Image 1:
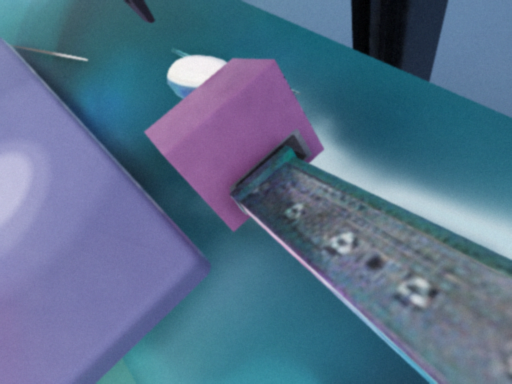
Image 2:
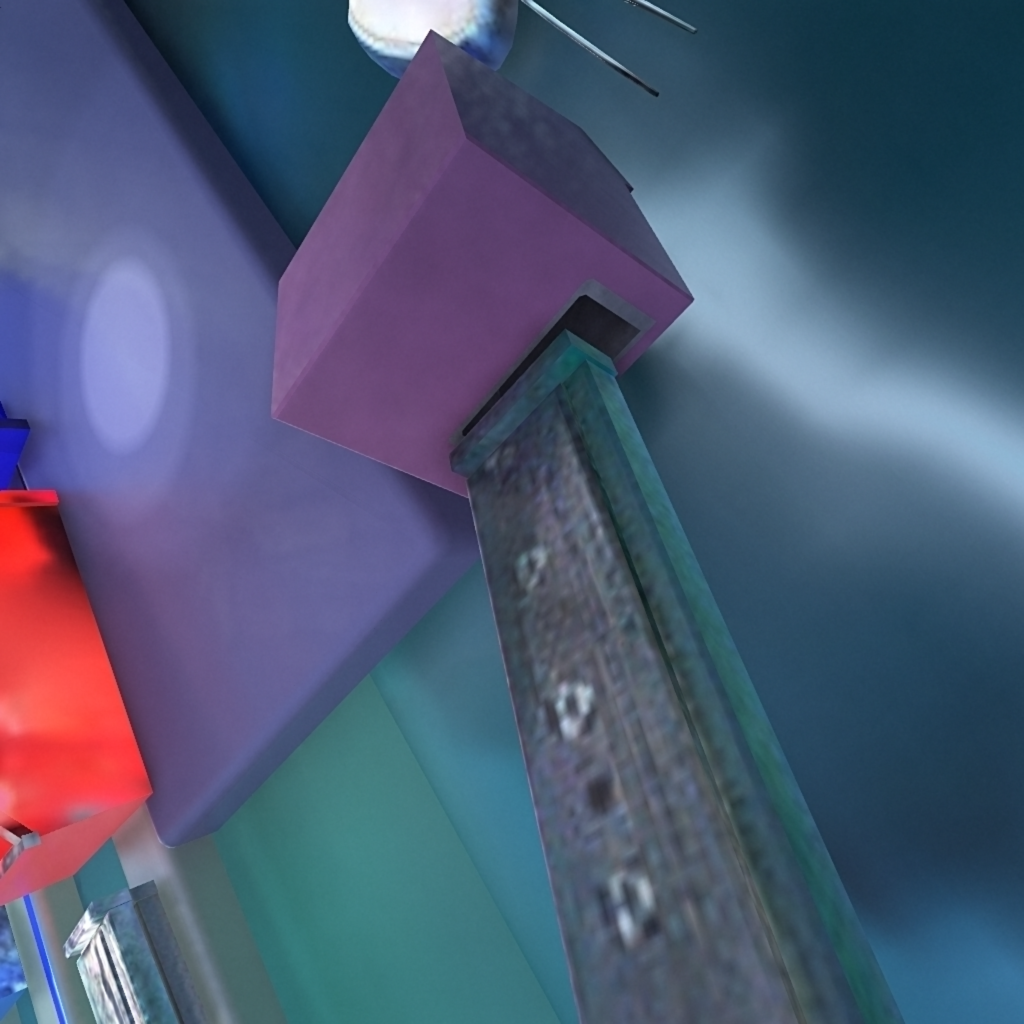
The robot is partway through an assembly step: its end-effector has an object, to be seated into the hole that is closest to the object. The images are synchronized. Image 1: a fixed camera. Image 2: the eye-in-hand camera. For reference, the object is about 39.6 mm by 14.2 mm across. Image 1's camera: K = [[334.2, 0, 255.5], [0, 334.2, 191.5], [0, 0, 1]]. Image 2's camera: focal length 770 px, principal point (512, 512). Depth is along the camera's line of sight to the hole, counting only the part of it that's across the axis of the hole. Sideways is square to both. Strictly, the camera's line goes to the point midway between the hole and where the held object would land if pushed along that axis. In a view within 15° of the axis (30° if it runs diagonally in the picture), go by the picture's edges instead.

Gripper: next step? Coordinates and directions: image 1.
Shift the object 5.8 mm toward the top of the picture and 3.2 mm away from the viewer. Then guide it straight in.

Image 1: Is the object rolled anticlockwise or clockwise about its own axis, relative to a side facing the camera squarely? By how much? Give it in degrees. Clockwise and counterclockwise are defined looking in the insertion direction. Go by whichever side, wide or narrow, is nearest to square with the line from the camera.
Clockwise, 18.7°
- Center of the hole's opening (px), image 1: (272, 170)
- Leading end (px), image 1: (263, 177)
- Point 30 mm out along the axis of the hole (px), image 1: (302, 189)
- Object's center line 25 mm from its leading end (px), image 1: (288, 194)
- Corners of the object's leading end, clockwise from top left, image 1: (228, 193), (285, 144), (296, 163), (242, 210)
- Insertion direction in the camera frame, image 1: [-0.44, -0.34, 0.83]
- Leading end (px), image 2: (525, 407)
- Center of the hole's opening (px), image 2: (546, 384)
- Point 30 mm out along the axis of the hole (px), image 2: (578, 481)
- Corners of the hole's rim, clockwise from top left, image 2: (582, 292), (640, 330), (516, 460), (459, 433)
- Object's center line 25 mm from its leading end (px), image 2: (550, 488)
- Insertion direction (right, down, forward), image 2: [-0.17, -0.73, 0.67]
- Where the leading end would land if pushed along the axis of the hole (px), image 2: (524, 402)
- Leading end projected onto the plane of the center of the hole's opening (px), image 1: (262, 176)

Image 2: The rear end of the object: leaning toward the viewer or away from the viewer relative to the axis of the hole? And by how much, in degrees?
Away, 0.5°

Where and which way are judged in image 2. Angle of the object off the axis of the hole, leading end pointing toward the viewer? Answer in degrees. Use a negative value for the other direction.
+0.5
